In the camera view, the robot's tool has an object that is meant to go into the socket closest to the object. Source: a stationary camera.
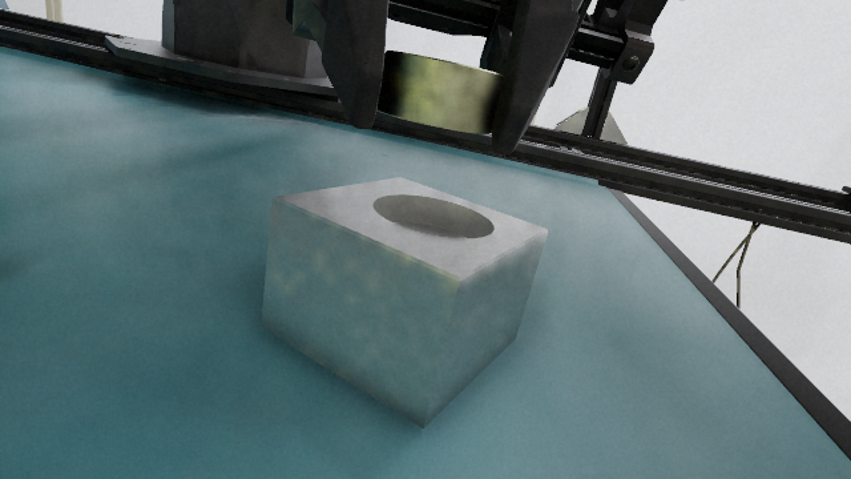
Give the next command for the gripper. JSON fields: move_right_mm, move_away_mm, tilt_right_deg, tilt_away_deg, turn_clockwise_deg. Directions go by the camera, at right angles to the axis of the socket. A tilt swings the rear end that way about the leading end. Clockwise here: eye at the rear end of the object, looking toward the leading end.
{"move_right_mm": 4.2, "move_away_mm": -3.5, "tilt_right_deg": 0, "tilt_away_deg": -2, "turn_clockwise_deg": 0}
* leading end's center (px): (433, 121)
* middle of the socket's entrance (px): (434, 214)
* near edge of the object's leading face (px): (431, 125)
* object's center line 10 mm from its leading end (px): (443, 73)
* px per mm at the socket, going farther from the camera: 1.3
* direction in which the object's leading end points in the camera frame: [-0.20, 0.93, 0.30]
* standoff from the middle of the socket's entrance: 19.3 mm
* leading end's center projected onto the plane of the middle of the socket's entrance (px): (416, 206)
